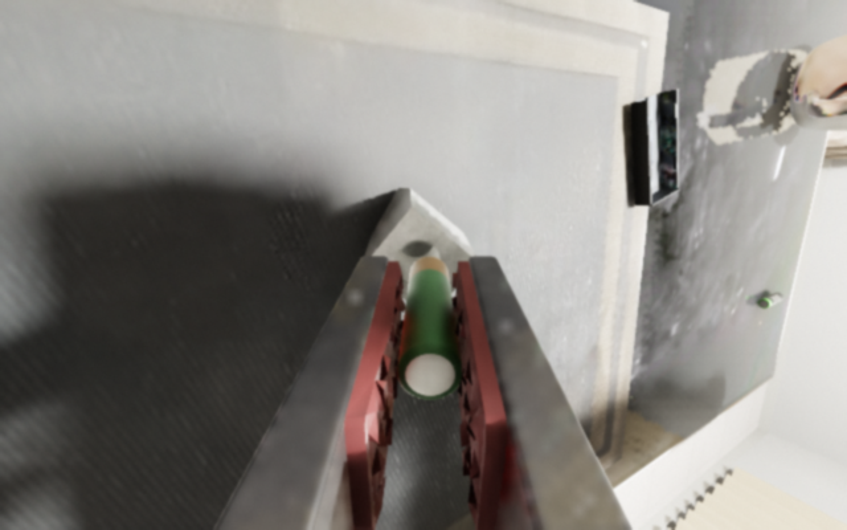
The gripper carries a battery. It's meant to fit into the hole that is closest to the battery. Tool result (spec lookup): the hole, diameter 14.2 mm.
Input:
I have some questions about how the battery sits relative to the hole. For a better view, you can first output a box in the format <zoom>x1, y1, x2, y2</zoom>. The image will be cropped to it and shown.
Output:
<zoom>340, 180, 510, 350</zoom>
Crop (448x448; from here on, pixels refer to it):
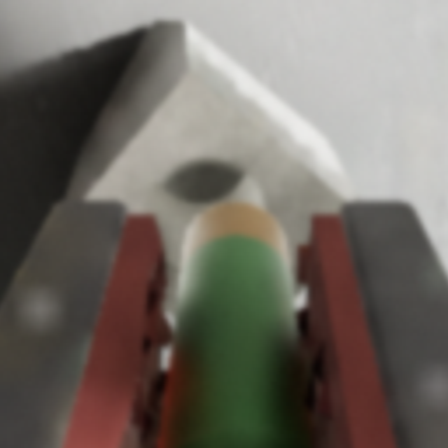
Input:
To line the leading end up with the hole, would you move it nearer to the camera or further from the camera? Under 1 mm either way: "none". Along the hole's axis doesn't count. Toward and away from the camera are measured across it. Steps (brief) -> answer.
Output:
Leading end at [235, 244], hole at [205, 217]
Gap along the axis ≈ 14.6 mm
Pushed straight in, it lands at [227, 199]
Its miss has a component of 14.7 px nearer to the camera
Scale that way ≈ 8.18 px/mm
Offset = 14.7 / 8.18 = 1.8 mm
Final answer: Further
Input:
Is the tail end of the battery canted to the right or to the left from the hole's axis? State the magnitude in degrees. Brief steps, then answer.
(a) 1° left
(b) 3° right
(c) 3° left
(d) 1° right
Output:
Leading end at [235, 244]
30 mm back along its center line: [236, 392]
If it were straight, that would be at [259, 391]
The difference has a component of 23.1 px to the left
At about 13.85 px/mm, that's 23.1 / 13.85 = 1.7 mm
Its tail end leans asin(1.7 / 30) = 3° that way, so its leading end points to the right
Final answer: c
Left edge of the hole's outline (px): [144, 225]
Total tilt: 3°
